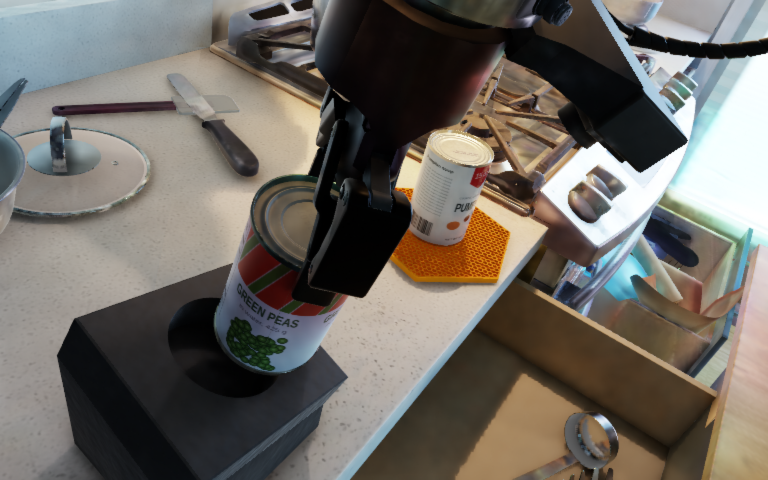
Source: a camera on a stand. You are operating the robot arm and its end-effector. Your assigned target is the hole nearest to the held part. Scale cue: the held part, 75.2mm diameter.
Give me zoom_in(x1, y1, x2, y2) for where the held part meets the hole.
zoom_in(110, 150, 410, 450)
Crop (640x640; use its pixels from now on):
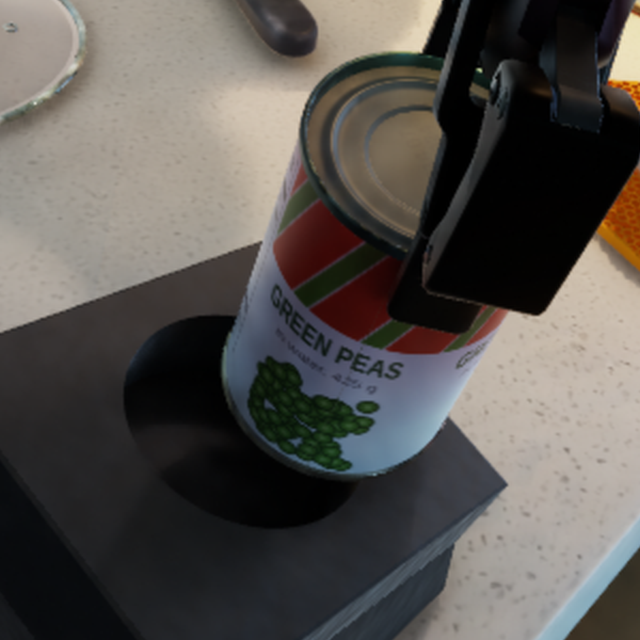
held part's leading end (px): (339, 376)
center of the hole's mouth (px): (251, 415)
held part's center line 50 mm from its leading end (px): (380, 287)
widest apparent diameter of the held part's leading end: 233 px
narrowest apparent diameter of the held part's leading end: 194 px
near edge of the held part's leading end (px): (281, 464)
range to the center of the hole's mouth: 41.5 cm
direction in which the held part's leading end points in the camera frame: [-0.38, 0.63, 0.68]
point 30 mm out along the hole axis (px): (292, 357)
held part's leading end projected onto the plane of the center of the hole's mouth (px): (321, 399)
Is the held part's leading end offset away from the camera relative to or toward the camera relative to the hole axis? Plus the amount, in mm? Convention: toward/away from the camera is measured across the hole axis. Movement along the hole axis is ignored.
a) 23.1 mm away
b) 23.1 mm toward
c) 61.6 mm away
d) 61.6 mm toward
a
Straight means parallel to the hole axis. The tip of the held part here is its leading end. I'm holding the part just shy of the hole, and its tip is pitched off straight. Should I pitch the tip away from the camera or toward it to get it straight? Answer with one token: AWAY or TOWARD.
TOWARD
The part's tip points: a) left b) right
b
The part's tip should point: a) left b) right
a
